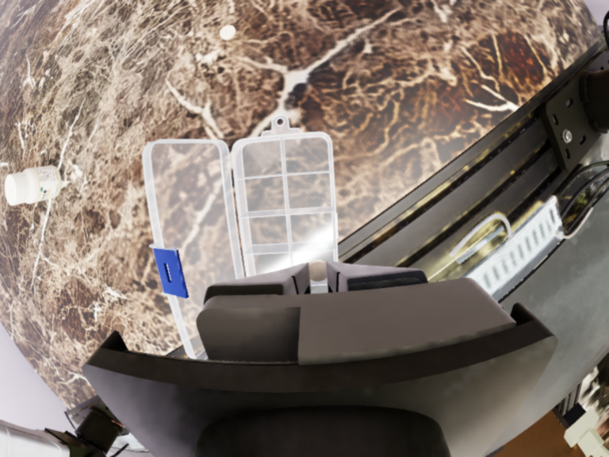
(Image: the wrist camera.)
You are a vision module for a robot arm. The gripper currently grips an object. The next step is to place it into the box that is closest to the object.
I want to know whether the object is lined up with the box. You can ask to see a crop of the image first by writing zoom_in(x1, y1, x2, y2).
zoom_in(260, 180, 390, 310)
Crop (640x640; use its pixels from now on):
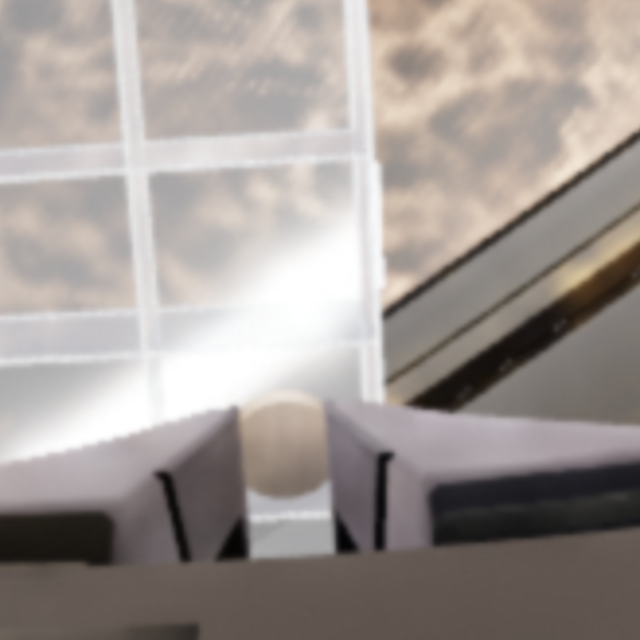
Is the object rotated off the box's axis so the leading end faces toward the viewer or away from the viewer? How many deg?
toward, 8°
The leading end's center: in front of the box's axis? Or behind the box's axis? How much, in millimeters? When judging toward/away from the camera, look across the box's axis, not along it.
behind, 10 mm
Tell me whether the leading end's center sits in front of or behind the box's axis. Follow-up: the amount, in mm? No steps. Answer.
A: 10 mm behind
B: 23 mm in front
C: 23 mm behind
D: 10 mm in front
A
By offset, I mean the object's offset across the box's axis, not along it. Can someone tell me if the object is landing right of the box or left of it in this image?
It's landing right of it.
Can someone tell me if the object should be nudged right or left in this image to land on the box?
It should be nudged left.
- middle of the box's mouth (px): (254, 257)
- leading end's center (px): (283, 433)
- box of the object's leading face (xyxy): [227, 384, 339, 480]
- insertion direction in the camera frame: [0.03, -0.25, 0.97]
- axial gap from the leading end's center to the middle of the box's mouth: 34 mm
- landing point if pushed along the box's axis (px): (279, 332)
